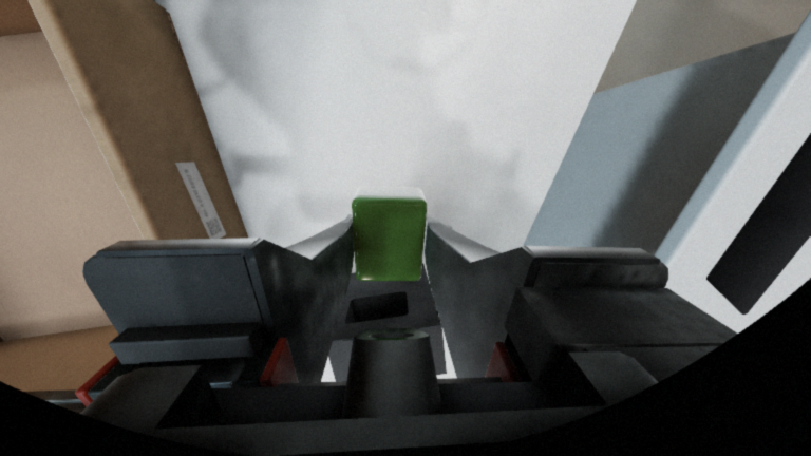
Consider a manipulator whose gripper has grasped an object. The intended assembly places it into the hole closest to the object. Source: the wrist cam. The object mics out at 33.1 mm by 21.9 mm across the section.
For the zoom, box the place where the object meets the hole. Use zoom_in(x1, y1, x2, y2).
zoom_in(300, 160, 500, 360)
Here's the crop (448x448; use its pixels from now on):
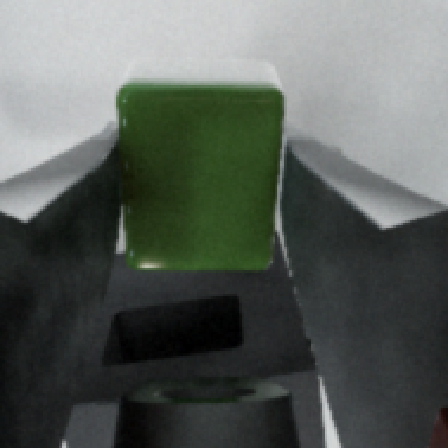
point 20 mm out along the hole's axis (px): x=161, y=257
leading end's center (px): x=199, y=246
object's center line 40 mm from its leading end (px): x=202, y=89
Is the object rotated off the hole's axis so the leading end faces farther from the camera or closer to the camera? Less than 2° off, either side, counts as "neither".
farther
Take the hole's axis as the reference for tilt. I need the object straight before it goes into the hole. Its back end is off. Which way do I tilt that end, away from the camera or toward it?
Away from the camera.
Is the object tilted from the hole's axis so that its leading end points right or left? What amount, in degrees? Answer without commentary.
left, 8°
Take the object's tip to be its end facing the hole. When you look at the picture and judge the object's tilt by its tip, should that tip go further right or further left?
The tip should go further right.
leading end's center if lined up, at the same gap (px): x=160, y=252
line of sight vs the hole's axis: 56°
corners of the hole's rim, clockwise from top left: x=114, y=311, x=238, y=293, x=244, y=346, x=99, y=367
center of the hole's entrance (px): x=174, y=327
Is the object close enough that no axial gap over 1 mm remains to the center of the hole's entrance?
no
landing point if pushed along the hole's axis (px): x=212, y=322
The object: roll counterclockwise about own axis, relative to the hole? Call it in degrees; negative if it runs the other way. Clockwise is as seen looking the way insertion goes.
-1
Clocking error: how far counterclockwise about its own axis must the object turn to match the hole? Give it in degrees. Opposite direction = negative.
1
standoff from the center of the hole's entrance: 21.6 mm
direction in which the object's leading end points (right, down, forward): [-0.04, 0.90, 0.43]
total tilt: 13°
